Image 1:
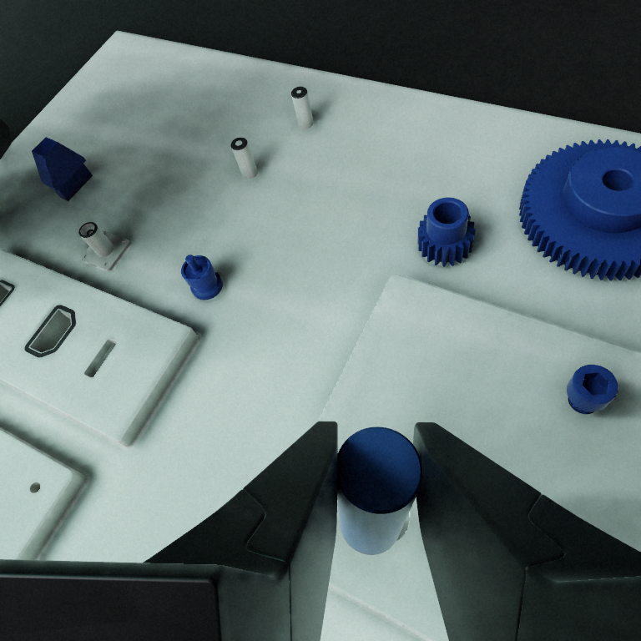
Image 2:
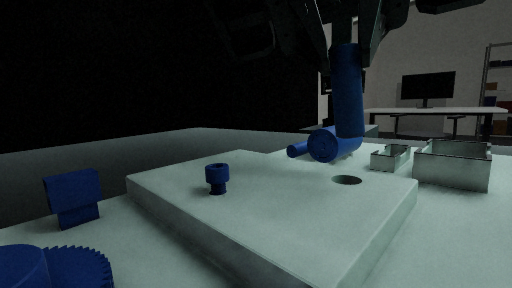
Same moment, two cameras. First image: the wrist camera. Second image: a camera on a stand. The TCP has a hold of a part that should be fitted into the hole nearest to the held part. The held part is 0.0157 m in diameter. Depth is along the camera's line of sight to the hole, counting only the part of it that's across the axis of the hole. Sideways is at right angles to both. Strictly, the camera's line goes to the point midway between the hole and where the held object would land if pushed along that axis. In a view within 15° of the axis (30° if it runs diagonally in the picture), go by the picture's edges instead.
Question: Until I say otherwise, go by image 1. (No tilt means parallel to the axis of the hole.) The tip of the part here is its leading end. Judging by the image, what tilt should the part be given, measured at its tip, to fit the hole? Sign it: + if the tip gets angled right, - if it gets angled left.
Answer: 6.1°

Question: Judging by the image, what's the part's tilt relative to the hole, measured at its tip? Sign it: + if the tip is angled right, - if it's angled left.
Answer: -6.1°

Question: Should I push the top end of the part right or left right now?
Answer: Left

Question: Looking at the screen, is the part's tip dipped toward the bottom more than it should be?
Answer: Yes

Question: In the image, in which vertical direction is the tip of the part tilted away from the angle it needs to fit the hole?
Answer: Down

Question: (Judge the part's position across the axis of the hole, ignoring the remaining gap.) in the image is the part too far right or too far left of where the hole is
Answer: too far left

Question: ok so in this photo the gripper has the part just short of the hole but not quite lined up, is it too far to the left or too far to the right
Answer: too far to the left

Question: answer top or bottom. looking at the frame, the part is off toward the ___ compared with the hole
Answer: bottom
